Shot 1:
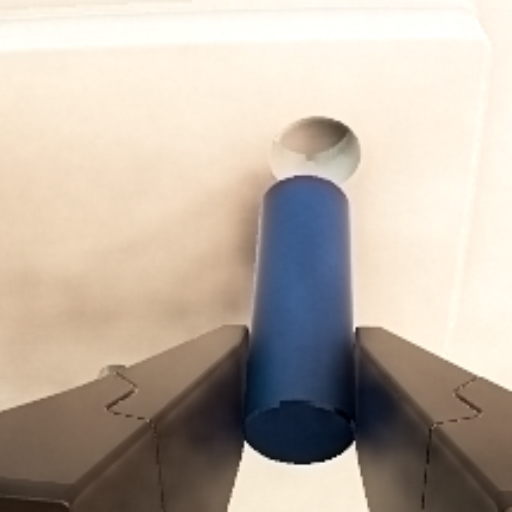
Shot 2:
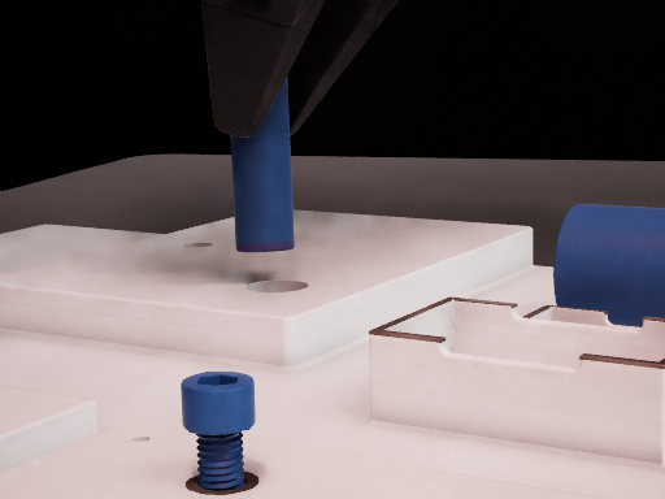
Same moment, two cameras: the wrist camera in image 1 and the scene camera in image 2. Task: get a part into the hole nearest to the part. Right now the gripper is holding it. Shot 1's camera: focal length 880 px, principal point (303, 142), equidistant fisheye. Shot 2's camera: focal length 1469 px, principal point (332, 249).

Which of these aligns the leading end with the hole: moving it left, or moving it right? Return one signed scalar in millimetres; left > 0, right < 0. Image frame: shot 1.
-3.0
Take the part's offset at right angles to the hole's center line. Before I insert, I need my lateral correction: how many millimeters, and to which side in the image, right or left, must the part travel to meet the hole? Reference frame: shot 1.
3.0 mm, right
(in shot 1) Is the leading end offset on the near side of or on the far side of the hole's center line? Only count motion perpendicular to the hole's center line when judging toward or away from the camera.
Far side
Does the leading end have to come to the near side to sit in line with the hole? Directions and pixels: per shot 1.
Yes
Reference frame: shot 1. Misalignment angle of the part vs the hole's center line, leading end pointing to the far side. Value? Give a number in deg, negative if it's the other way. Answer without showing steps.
-4
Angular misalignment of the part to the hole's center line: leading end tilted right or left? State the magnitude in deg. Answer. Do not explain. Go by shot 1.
Right, 5°
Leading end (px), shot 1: (305, 208)
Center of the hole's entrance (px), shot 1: (315, 156)
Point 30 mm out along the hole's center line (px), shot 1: (330, 260)
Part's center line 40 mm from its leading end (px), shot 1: (300, 385)
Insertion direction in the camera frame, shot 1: [-0.07, -0.53, 0.84]
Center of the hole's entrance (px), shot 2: (276, 285)
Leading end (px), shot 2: (265, 250)
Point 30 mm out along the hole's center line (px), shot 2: (273, 175)
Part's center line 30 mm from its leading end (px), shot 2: (260, 140)
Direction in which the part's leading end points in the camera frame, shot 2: [0.04, 1.00, 0.07]
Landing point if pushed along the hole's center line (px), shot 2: (266, 282)
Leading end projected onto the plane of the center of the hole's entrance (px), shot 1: (302, 179)
